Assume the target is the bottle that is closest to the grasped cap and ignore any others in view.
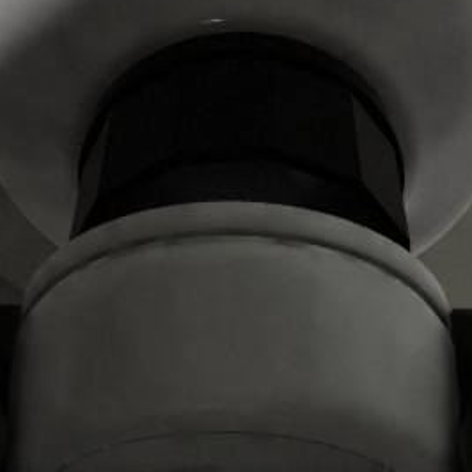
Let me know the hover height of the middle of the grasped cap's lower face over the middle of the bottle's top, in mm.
5.7 mm

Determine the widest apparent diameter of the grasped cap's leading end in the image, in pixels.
428 px

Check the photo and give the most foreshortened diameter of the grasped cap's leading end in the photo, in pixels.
231 px

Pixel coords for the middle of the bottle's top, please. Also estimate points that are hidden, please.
[240, 286]

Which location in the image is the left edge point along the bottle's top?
[65, 284]

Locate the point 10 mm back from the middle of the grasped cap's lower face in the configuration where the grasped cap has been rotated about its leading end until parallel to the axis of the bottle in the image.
[234, 411]

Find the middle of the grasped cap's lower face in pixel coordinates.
[235, 328]

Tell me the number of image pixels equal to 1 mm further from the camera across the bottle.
7.4

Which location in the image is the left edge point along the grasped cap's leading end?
[23, 324]

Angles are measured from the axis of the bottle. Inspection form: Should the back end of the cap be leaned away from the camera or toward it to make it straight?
The back end should be leaned 13° toward the camera.

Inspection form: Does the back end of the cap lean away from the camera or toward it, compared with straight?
The back end leans 13° away from the camera.

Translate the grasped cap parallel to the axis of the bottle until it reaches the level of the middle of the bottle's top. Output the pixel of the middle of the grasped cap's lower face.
[236, 287]

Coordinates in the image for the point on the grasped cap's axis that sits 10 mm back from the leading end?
[233, 425]

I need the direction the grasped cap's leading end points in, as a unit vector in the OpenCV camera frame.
[0.02, -0.76, 0.65]
